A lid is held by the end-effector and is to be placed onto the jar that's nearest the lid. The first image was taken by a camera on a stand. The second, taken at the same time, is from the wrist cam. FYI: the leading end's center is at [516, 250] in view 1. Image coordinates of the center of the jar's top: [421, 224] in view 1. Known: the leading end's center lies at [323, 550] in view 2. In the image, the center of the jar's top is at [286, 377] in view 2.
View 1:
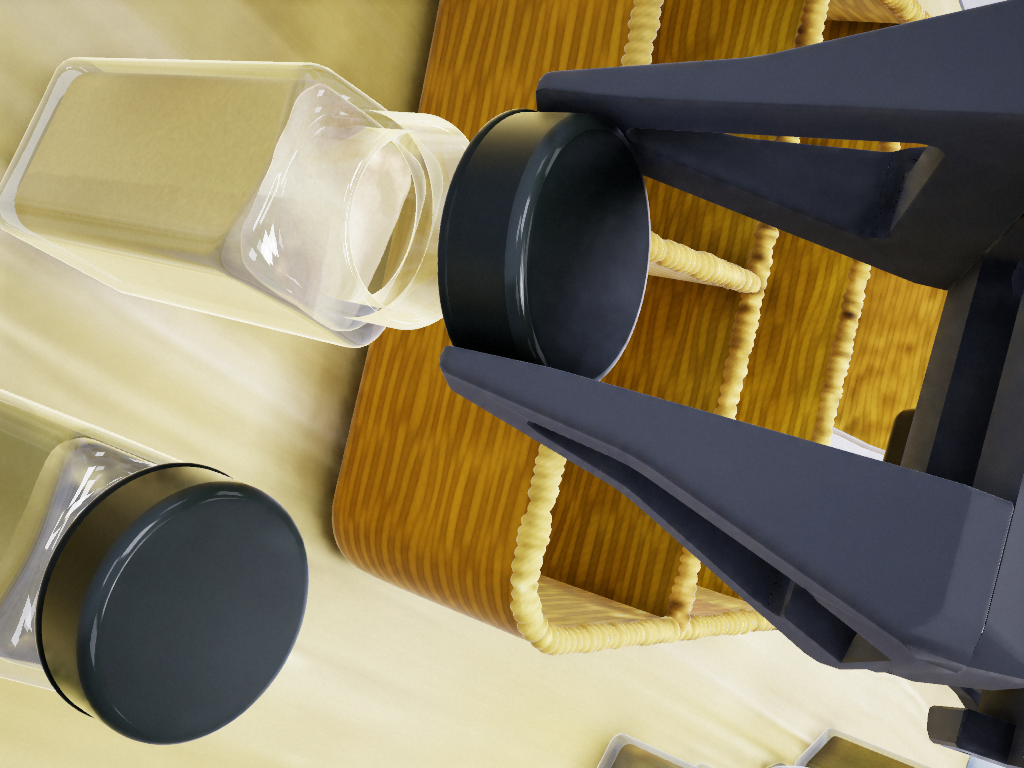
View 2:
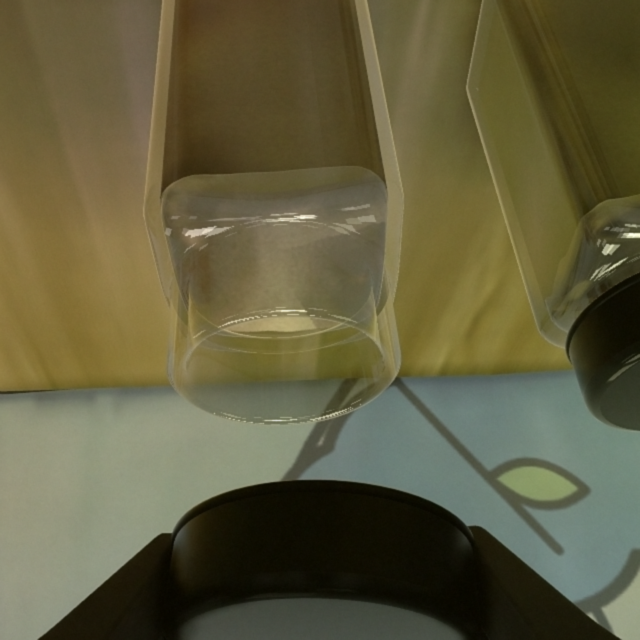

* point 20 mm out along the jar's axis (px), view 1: [508, 237]
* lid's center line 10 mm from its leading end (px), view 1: [572, 255]
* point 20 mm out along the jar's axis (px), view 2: [293, 496]
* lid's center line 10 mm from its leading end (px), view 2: [321, 621]
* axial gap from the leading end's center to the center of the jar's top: 27 mm
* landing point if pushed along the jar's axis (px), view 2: [310, 388]
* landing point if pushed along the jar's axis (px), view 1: [398, 232]
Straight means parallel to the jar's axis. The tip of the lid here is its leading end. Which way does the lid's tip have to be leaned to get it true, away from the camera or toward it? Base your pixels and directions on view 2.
Toward
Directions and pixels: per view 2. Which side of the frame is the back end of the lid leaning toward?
Left
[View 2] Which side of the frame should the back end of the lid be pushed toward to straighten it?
Right
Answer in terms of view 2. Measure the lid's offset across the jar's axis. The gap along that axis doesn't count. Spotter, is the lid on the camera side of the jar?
No
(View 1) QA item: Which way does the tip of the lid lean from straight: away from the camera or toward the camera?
The tip leans 8° toward the camera.
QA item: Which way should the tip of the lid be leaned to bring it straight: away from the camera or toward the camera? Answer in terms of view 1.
The tip should be leaned 8° away from the camera.
